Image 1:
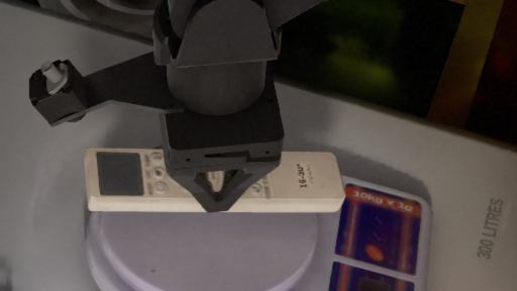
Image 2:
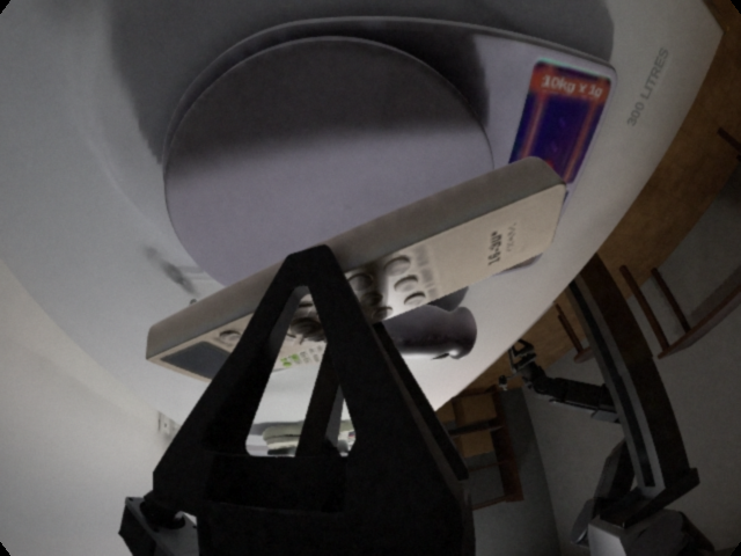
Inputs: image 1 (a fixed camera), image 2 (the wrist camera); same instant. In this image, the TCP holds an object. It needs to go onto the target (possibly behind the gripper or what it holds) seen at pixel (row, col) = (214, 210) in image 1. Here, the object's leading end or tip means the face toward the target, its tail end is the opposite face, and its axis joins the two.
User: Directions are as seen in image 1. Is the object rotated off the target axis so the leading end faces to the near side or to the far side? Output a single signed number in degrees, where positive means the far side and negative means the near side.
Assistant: 5
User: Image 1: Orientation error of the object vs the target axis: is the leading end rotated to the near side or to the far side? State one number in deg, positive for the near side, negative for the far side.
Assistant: -5
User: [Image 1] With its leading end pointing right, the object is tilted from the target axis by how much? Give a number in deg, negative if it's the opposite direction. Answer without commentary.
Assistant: -8
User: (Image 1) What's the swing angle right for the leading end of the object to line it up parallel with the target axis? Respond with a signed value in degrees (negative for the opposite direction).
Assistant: 8
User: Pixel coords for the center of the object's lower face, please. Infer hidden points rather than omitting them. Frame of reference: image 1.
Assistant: (213, 190)
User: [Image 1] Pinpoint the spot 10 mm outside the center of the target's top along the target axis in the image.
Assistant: (211, 204)
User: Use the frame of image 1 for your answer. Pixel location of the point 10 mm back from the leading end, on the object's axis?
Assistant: (216, 180)
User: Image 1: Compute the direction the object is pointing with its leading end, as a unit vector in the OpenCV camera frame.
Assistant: [-0.22, 0.63, 0.75]
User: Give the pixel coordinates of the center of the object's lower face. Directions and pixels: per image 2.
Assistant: (334, 269)
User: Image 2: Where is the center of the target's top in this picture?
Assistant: (331, 221)
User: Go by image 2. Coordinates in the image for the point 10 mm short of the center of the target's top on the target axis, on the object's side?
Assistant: (331, 237)
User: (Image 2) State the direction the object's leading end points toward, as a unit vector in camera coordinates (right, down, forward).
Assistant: [-0.26, -0.80, 0.55]
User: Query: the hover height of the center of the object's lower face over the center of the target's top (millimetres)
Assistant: 25.3
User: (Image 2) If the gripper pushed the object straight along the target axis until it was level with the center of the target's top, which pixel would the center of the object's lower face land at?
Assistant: (332, 224)
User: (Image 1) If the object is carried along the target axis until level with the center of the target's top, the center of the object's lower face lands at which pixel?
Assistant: (210, 216)
